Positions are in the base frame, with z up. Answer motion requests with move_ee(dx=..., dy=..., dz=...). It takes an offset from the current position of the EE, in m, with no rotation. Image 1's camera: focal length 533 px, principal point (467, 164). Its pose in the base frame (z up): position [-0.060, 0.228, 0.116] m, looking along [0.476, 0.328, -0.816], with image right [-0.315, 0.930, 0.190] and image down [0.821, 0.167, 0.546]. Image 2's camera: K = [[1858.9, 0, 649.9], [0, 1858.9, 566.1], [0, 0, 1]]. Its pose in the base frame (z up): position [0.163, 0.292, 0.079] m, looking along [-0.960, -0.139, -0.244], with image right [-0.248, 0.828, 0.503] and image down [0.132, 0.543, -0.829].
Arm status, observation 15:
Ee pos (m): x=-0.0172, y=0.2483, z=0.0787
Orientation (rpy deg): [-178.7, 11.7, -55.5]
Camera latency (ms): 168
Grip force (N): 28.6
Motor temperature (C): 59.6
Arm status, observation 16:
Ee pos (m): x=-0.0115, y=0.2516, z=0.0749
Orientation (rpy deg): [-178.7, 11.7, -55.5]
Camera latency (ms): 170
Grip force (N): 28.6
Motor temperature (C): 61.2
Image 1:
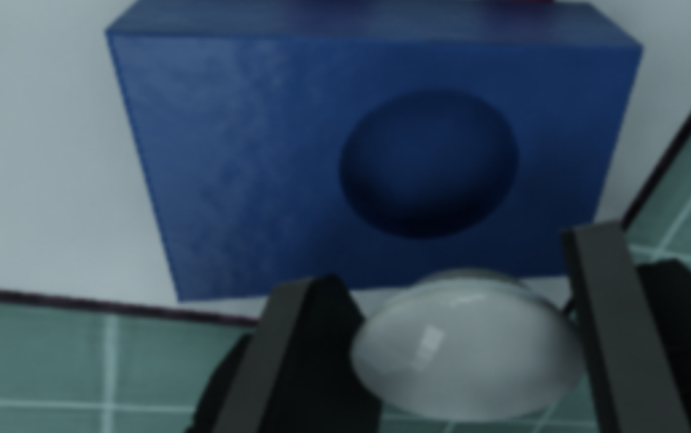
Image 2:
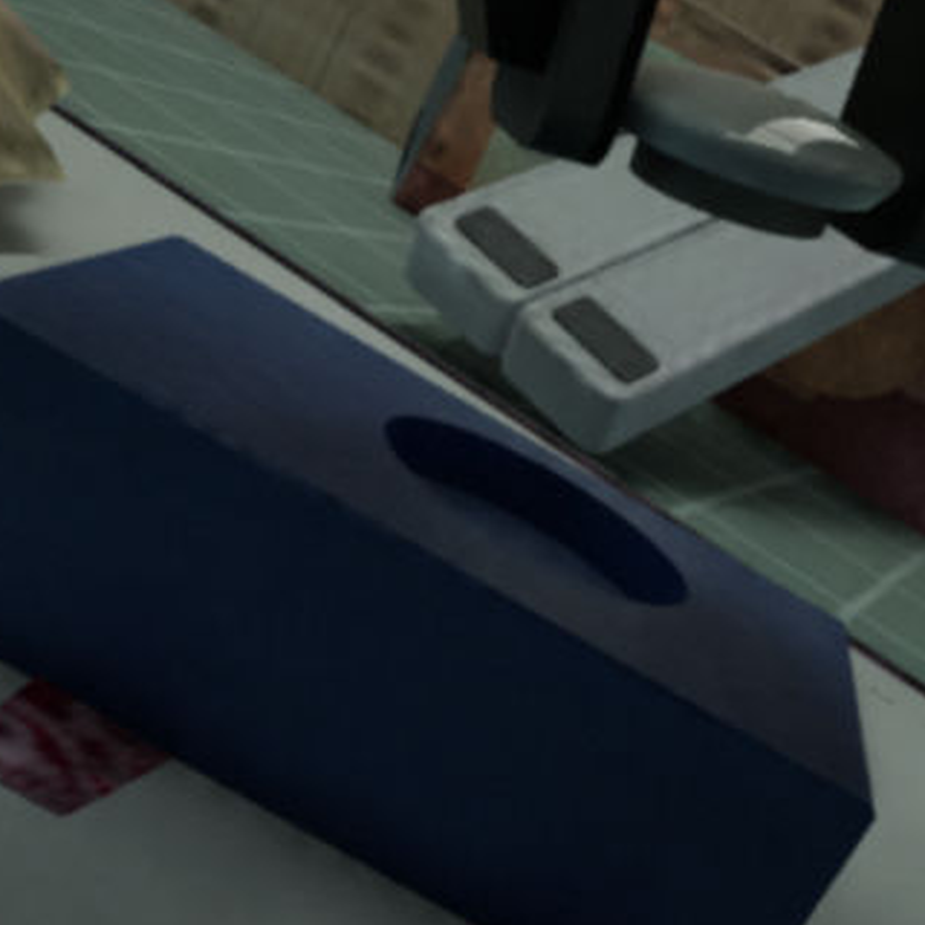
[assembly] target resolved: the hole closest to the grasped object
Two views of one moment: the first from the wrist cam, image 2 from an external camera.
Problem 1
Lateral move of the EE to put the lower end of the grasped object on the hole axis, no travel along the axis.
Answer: move_ee(dx=0.0000, dy=-0.0005, dz=0.0000)
